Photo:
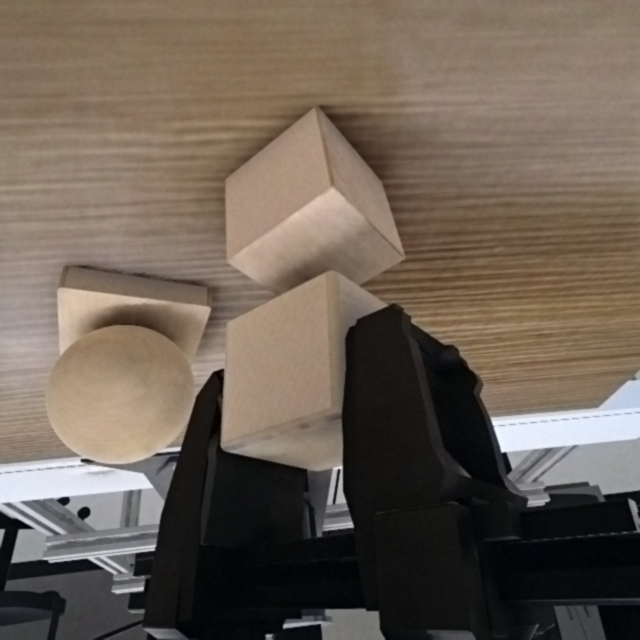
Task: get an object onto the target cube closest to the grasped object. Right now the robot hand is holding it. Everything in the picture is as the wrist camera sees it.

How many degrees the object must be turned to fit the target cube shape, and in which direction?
2° clockwise
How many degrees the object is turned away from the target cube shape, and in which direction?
2° counterclockwise
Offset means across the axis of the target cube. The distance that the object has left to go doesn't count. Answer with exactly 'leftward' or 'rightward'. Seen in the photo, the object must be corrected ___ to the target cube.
rightward
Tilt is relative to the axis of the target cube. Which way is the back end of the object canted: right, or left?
It's canted left.
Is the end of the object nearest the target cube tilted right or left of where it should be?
right
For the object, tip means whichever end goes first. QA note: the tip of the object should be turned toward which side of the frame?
Left
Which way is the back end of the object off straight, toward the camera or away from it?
Away from the camera, by 6°.
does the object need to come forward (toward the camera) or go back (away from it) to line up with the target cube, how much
forward, 8 mm
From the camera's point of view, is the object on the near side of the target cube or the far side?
The far side.
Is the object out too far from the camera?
Yes
